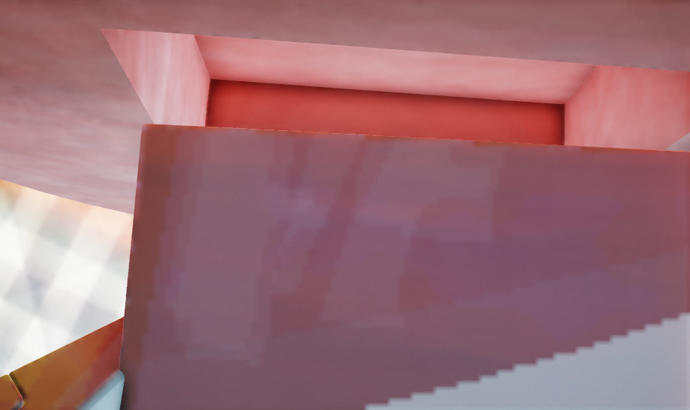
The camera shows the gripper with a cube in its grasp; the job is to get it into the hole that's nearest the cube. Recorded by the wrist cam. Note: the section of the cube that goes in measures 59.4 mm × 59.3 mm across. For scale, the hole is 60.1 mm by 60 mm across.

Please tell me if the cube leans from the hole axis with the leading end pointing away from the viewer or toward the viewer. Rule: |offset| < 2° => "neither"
toward
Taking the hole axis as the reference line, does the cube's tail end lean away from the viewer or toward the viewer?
away
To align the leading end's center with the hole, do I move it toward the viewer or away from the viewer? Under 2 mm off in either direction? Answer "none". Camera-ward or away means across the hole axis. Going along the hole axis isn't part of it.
toward
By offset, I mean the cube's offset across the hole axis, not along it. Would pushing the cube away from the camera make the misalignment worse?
Yes
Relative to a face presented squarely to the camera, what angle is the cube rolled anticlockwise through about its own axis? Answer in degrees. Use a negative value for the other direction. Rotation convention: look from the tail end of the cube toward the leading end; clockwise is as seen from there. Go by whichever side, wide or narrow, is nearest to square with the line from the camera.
-5
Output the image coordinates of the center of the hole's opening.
(398,151)
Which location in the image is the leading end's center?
(392,192)
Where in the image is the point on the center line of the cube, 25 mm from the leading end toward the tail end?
(386,371)
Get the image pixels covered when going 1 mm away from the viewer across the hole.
2.4
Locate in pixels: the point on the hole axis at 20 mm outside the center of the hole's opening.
(390,310)
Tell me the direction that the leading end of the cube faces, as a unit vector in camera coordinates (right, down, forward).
[0.05, -0.98, 0.18]
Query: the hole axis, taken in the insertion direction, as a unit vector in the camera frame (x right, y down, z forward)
[0.07, -0.97, 0.22]
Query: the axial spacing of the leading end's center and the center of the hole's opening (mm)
2 mm
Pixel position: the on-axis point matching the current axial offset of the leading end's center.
(397,165)
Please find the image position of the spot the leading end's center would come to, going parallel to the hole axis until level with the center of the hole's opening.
(393,179)
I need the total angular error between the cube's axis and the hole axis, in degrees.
3°
